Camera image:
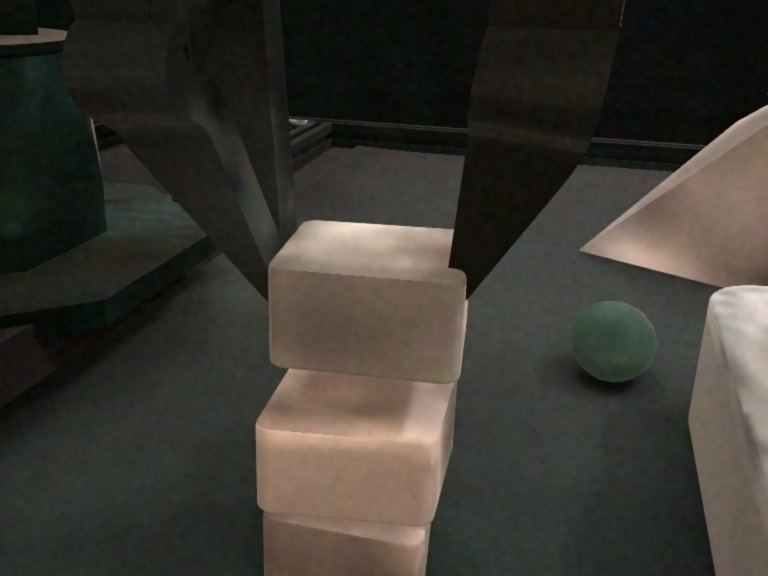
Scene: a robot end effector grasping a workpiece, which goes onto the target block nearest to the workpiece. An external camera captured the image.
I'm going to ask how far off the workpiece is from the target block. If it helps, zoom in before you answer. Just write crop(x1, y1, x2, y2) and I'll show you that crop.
crop(180, 160, 590, 570)
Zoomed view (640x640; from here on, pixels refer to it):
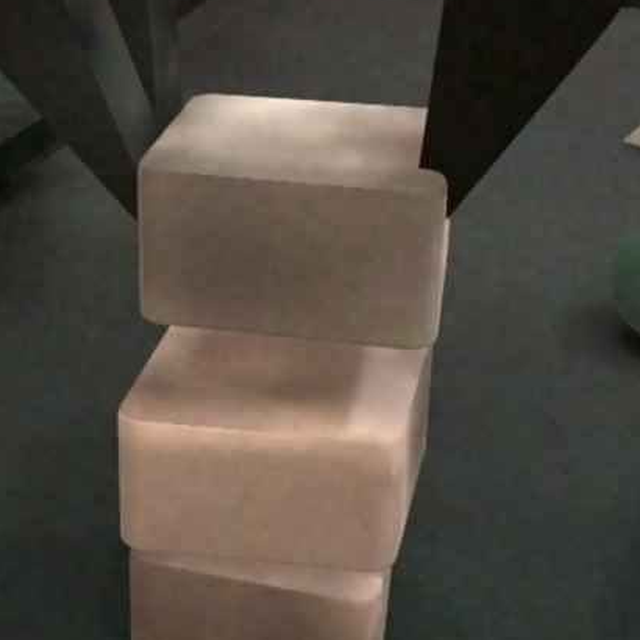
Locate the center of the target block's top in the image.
[286, 362]
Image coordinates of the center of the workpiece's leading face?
[299, 283]
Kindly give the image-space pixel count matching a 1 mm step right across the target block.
6.7
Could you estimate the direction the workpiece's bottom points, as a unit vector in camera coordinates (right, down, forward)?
[-0.03, 0.95, 0.31]
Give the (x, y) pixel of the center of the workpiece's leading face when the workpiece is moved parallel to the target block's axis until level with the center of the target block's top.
[296, 380]
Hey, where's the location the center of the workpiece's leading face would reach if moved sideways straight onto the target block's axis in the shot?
[289, 267]
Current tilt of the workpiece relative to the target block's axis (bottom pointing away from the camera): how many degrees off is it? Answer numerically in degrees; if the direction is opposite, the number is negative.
-2
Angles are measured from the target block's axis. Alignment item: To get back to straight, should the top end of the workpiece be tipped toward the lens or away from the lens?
The top end should be tipped 2° toward the lens.
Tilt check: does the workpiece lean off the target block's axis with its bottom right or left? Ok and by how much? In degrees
0 degrees
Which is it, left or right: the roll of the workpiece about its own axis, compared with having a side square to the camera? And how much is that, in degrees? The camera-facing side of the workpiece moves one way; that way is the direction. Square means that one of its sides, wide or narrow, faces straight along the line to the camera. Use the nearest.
left, 7 degrees
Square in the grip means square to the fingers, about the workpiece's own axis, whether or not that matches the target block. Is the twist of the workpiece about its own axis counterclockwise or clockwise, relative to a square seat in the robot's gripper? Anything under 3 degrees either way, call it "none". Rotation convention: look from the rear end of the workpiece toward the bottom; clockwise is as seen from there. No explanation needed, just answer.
counterclockwise
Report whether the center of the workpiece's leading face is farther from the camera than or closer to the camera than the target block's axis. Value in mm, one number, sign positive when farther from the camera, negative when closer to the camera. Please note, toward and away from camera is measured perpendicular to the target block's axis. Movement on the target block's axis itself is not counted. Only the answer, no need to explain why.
-6.0
